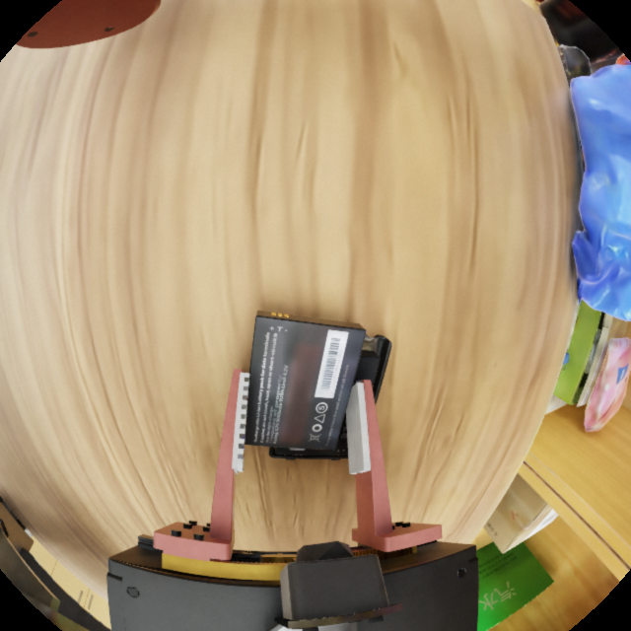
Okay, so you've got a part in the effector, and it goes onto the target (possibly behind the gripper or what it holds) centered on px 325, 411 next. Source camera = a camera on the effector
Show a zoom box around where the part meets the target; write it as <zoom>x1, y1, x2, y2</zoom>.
<zoom>100, 130, 460, 490</zoom>
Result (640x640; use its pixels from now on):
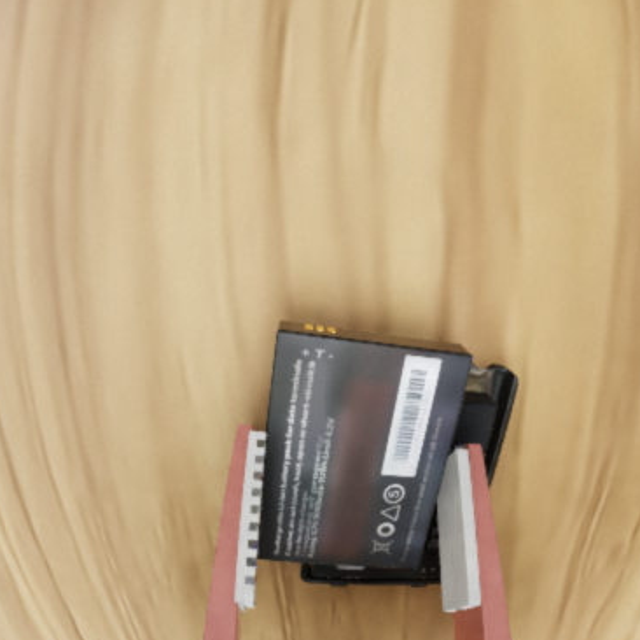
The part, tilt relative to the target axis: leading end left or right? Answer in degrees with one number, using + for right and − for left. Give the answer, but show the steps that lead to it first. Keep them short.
Leading end at (352, 450)
10 mm back along its center line: (356, 468)
If it were straight, that would be at (356, 468)
The difference has a component of 0.3 px left
At about 3.82 px/mm, that's 0.3 / 3.82 = 0.1 mm
Its rear end leans asin(0.1 / 10) = 1° that way, so its leading end points right
Answer: 1
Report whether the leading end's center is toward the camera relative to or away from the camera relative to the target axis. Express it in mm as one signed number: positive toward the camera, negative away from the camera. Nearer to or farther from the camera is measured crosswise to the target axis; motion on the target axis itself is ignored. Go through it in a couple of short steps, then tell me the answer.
Leading end at (352, 450), target at (401, 499)
Gap along the axis ≈ 4.6 mm
Pushed straight on, it lands at (350, 442)
Its miss has a component of 69.2 px toward the camera
Scale that way ≈ 2.79 px/mm
Offset = 69.2 / 2.79 = 24.8 mm
Answer: 24.8
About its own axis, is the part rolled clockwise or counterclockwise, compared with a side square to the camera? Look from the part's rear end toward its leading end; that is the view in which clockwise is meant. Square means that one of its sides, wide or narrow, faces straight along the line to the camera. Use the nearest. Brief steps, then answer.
Across its leading end, its midline runs from (265, 440) to (435, 456)
Square to the camera, that would run from (267, 466) to (436, 431)
So it's rolled about 19° clockwise
Answer: Clockwise
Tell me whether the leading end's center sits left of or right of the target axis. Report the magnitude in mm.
9.5 mm left
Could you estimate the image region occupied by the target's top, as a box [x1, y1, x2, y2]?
[311, 390, 500, 578]
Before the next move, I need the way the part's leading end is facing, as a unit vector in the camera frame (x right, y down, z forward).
[-0.16, -0.26, 0.95]
